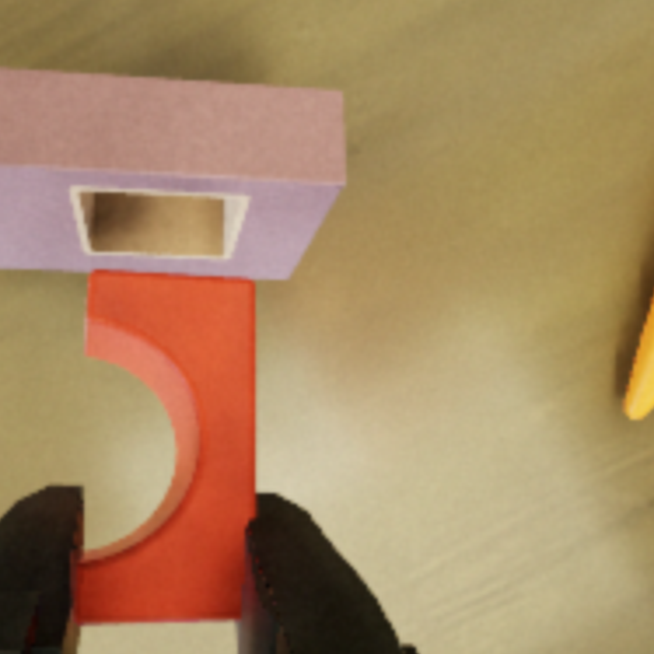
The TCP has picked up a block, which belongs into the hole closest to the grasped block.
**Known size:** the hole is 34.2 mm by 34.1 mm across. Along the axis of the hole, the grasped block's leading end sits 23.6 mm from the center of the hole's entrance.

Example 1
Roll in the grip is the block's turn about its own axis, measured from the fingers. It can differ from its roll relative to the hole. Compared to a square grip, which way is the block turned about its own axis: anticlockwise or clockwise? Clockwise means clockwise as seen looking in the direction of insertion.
clockwise
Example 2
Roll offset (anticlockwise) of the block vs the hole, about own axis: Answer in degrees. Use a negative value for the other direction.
-5.7
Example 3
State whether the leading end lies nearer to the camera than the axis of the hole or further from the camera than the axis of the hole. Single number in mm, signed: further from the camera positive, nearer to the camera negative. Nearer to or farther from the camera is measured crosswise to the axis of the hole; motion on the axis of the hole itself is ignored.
-21
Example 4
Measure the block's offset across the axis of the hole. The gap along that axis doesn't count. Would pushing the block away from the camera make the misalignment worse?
No
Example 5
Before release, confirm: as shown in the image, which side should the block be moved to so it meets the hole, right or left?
Left
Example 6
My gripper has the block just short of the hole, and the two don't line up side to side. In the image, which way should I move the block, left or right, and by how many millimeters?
Left, 2 mm
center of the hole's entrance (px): (159, 227)
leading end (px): (164, 296)
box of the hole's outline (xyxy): [77, 190, 241, 257]
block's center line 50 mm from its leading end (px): (161, 561)
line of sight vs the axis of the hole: 66.6°
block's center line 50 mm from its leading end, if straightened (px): (156, 561)
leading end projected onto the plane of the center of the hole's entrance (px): (167, 185)
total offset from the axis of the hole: 21 mm
